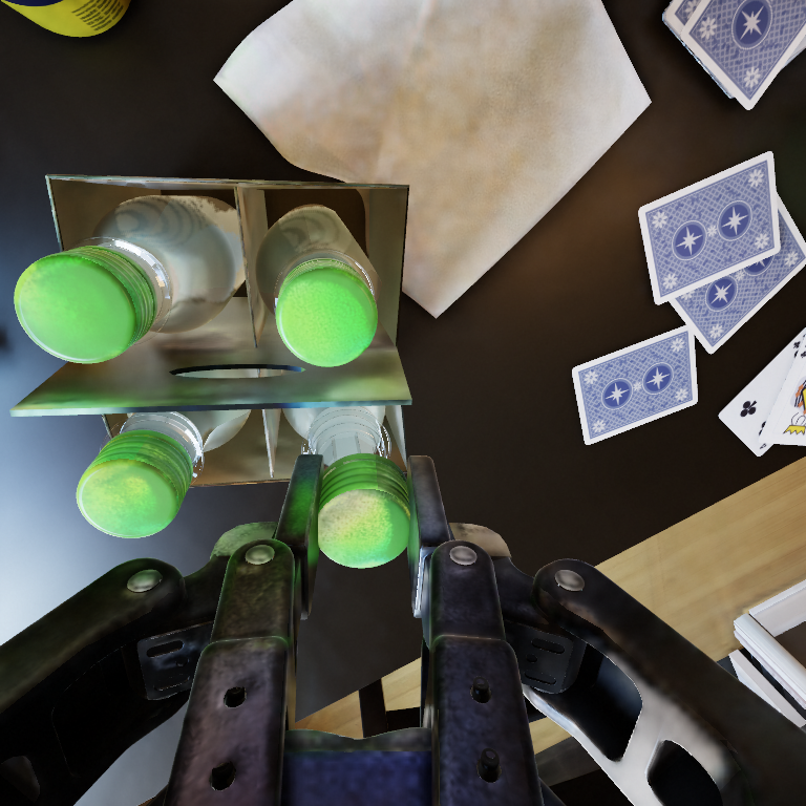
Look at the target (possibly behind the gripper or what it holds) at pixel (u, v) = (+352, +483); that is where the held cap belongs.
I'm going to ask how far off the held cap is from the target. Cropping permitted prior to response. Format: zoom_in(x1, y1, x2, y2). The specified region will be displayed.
zoom_in(280, 410, 440, 570)
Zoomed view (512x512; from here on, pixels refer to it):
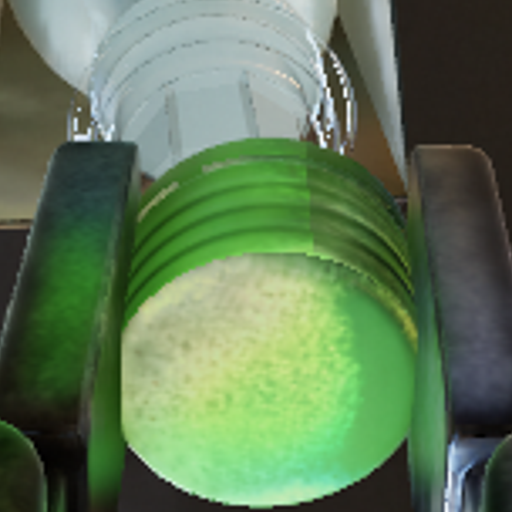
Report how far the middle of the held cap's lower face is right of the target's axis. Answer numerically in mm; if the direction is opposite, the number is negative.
3
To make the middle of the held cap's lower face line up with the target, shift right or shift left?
Left
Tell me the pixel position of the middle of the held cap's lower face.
(265, 260)
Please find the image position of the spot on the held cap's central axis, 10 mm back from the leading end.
(267, 330)
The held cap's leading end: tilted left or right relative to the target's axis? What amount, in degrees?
5 degrees right
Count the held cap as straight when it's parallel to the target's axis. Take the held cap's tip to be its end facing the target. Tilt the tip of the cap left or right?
Left
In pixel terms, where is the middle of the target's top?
(231, 235)
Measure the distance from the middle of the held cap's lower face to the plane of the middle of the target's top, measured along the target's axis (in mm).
5
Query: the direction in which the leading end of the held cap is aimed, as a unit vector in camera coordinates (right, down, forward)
[-0.09, -0.41, 0.91]
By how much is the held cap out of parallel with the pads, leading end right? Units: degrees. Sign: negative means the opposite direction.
-2
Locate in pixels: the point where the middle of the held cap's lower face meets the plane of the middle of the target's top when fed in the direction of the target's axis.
(260, 231)
